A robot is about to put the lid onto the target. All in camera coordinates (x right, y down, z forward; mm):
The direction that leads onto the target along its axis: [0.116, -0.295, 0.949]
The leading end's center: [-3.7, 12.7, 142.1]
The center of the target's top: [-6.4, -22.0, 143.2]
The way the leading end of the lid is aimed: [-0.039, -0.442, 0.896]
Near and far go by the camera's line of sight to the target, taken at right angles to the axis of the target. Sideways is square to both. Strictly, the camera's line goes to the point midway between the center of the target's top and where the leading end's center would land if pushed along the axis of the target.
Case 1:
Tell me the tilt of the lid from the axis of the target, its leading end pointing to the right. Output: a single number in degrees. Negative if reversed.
-12.1
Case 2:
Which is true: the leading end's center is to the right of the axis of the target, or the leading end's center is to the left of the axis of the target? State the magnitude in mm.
right, 19 mm
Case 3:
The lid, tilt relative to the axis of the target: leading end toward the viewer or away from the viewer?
toward
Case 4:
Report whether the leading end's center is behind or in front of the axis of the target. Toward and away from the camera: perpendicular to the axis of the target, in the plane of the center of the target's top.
behind
